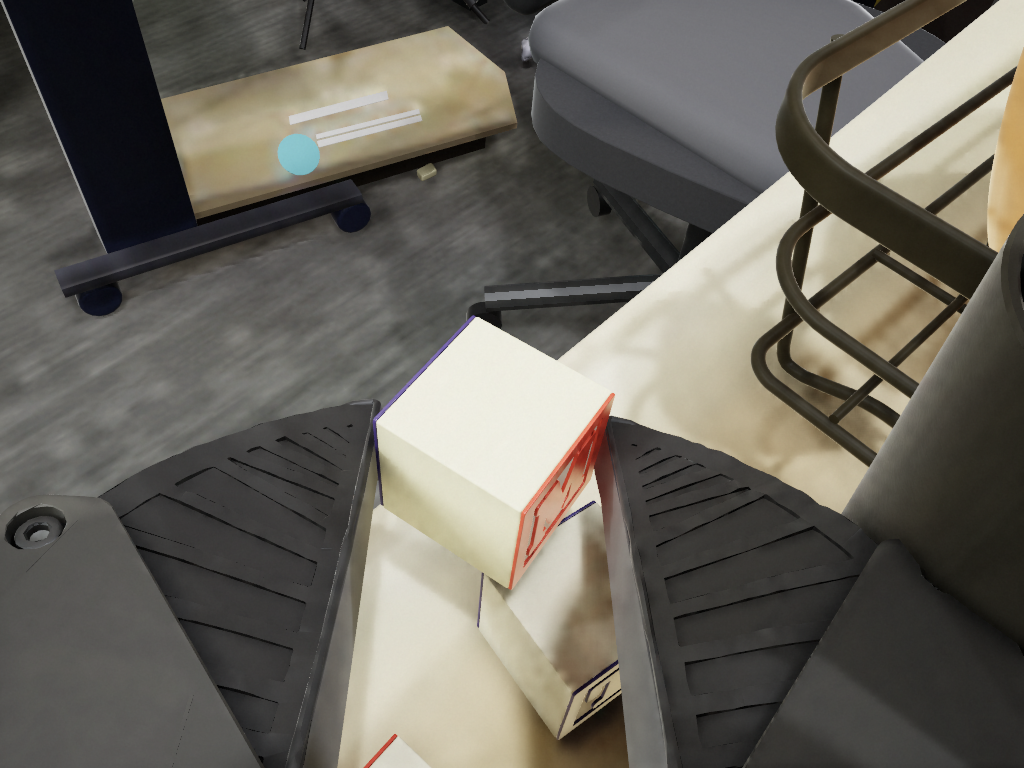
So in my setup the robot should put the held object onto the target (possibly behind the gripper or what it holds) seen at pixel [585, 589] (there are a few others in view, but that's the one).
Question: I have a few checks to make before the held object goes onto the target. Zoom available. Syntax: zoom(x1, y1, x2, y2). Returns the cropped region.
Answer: zoom(200, 188, 780, 768)
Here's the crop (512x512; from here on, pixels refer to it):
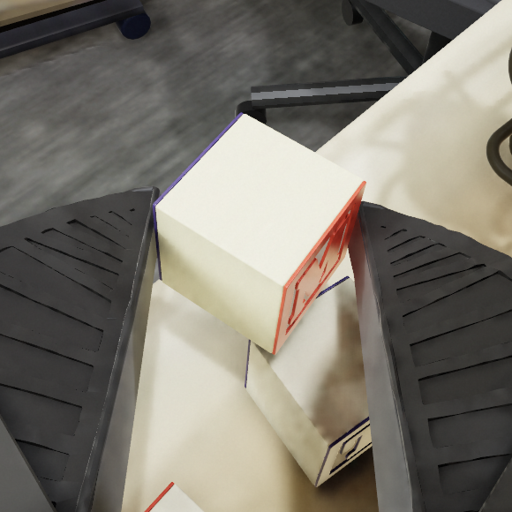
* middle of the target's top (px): (340,354)
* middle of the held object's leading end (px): (254,268)
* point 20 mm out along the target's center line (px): (353,312)
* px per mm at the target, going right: 4.5
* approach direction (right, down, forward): [-0.07, 0.61, 0.79]
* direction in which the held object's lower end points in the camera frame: [-0.08, 0.60, 0.80]
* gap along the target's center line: 11.8 mm
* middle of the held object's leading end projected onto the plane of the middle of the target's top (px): (251,294)
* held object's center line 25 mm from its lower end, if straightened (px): (259,202)
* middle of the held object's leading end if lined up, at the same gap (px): (347,330)
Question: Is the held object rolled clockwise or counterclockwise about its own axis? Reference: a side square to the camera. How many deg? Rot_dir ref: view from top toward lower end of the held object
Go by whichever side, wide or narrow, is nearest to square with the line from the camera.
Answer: clockwise, 29.1°
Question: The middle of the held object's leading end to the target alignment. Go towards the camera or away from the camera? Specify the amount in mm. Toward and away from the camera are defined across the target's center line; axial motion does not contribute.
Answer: towards, 10.4 mm
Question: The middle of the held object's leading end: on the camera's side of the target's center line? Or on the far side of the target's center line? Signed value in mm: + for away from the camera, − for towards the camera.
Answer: +10.4
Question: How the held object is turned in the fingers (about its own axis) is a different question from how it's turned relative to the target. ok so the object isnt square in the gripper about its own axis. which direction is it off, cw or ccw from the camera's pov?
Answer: cw
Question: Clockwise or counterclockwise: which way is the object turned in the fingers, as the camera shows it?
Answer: clockwise
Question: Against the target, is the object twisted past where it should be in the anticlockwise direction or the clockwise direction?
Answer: anticlockwise
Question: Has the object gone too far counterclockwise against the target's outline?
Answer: Yes
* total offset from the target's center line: 24.6 mm
